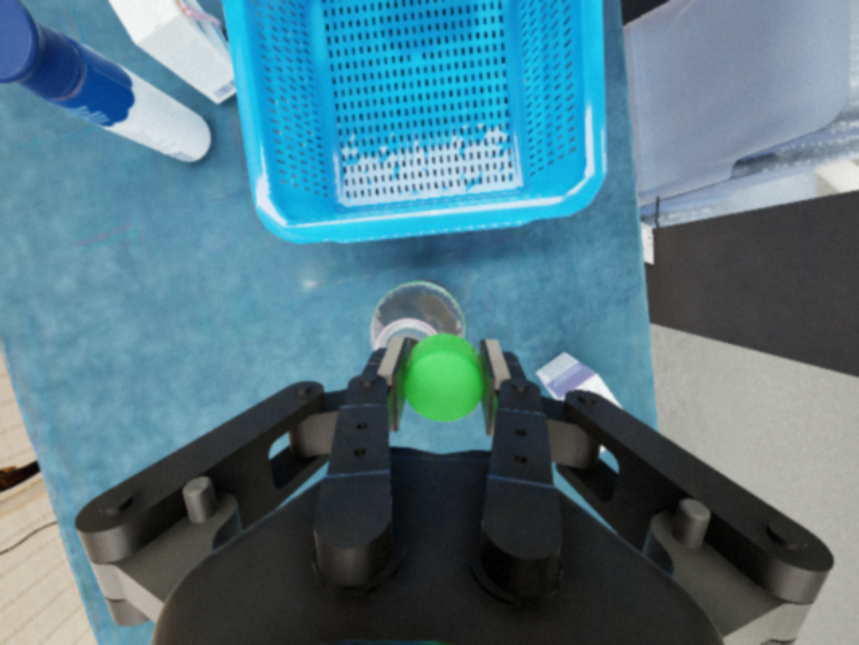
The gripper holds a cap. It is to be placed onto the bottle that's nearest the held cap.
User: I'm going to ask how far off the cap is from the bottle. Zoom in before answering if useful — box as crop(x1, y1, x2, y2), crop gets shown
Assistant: crop(330, 280, 530, 480)
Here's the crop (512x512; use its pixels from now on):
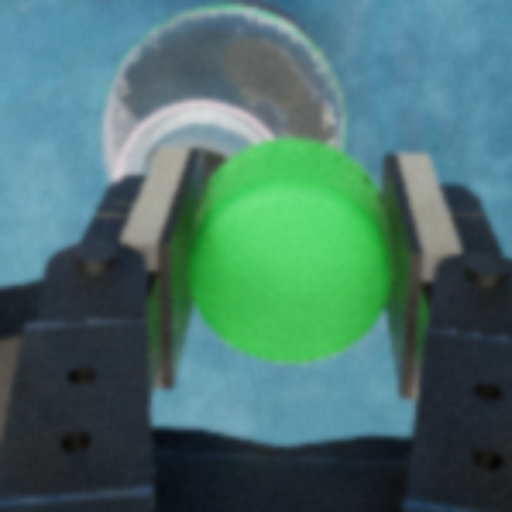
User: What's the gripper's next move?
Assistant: Swing the cap's tail end 11° toward the top of the picture, pivoting on its leading end. Shift the cap 16.7 mm left. Then guide it straight on.
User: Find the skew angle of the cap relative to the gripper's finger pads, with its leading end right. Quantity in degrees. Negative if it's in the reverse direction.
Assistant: 0
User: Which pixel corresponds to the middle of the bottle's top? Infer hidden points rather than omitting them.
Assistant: [193, 210]
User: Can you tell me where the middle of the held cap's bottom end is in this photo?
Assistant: [291, 227]
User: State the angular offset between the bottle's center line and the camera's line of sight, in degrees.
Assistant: 15°
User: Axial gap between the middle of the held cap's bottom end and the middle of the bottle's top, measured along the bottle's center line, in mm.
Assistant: 11.3 mm
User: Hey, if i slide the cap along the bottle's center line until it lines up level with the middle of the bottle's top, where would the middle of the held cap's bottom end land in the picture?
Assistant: [290, 210]
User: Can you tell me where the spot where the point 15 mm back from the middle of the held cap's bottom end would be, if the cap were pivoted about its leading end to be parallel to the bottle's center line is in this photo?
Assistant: [292, 255]
